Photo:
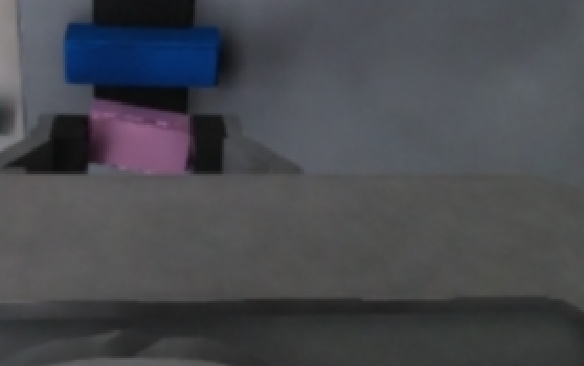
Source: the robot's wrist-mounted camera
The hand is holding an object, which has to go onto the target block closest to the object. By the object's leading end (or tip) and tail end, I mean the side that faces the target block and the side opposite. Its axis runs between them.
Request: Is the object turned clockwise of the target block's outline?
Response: Yes.

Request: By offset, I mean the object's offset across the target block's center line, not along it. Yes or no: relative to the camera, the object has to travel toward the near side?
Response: Yes

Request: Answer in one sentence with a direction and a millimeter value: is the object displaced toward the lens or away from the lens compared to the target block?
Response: It is displaced 21.4 mm away from the lens.

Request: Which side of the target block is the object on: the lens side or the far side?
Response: the far side

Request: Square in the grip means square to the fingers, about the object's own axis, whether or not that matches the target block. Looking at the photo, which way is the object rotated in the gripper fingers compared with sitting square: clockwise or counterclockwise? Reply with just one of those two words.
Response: clockwise

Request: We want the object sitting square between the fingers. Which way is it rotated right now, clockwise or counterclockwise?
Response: Right now it's rotated clockwise, by 10°.

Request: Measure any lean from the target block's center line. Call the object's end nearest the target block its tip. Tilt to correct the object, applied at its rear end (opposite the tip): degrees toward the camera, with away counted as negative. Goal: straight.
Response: -20°
